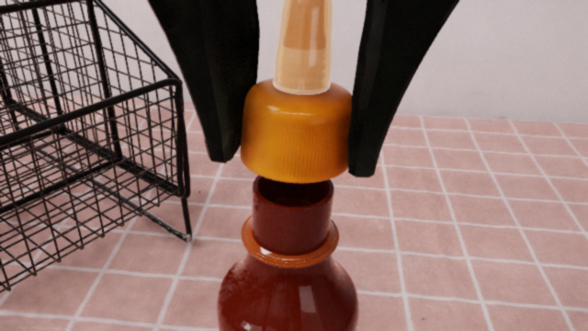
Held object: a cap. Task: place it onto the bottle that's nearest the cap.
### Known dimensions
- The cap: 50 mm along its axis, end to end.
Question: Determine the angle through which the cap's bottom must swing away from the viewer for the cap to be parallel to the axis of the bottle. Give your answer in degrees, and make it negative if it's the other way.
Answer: 4
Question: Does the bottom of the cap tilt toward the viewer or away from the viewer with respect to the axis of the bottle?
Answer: toward
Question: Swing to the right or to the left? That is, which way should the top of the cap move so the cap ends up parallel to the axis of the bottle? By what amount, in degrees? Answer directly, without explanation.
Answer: left, 1°
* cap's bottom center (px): [295, 156]
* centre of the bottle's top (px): [293, 185]
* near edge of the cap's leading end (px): [294, 184]
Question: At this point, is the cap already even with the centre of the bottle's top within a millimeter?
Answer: no
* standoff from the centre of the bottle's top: 0.0100 m
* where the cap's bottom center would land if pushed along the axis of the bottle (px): [294, 185]
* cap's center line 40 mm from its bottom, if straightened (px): [302, 18]
